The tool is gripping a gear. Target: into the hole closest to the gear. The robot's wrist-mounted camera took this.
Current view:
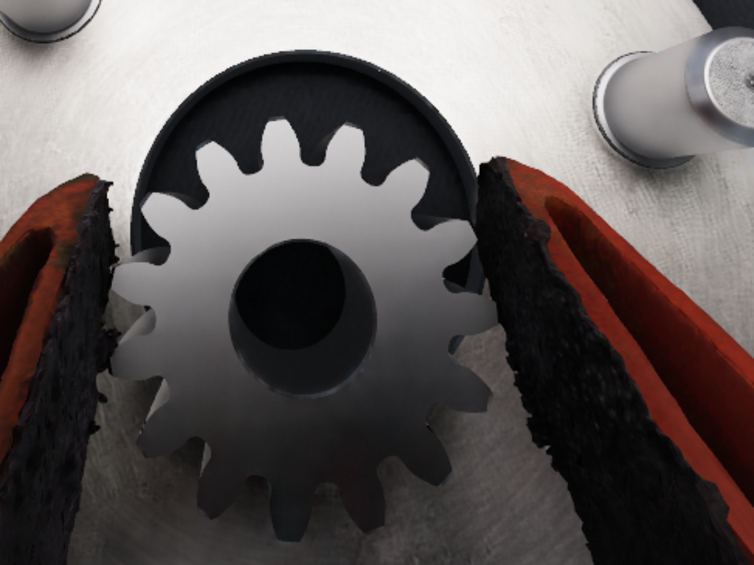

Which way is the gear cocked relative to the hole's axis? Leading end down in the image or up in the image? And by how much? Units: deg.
1 degree up

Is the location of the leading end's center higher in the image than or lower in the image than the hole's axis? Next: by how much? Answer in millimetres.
8 mm lower

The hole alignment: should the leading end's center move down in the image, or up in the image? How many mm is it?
8 mm up

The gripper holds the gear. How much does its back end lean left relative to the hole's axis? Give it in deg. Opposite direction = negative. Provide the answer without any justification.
-1

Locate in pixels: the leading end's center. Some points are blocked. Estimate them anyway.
(289, 289)

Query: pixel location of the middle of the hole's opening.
(308, 225)

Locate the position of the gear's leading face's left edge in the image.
(135, 289)

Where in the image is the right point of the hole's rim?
(486, 226)

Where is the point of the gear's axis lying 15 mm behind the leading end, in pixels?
(296, 303)

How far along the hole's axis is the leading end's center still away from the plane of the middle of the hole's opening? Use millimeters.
Unclear when looking along the axis: probably 0 to 13 mm. A look from the side would settle it.

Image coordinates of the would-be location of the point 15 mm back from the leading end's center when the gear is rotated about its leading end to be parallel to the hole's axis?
(294, 301)

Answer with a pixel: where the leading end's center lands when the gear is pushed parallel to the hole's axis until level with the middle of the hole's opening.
(289, 287)
